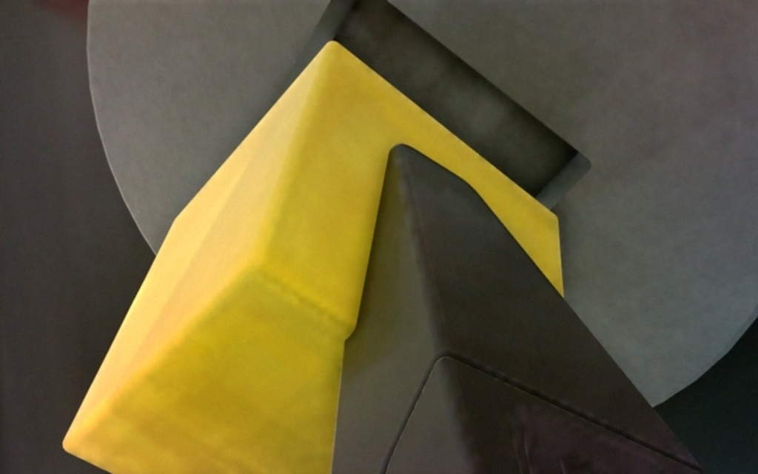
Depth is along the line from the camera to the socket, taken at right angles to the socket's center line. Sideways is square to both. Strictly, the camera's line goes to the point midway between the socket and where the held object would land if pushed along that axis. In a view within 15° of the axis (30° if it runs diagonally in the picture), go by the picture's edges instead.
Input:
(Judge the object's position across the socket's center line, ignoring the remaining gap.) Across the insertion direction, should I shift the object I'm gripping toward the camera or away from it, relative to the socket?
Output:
I should shift it toward the camera.
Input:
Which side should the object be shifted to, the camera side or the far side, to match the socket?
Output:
The camera side, 2.1 mm.
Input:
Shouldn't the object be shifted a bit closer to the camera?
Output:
Yes
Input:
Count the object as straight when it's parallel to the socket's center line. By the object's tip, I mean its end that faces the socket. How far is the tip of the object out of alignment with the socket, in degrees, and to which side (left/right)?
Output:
16 degrees, left
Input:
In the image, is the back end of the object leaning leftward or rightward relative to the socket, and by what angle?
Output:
Rightward, 16°
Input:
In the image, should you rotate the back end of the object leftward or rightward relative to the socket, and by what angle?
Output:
Leftward, 16°
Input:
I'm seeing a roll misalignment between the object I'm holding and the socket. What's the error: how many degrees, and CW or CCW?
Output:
9° CW
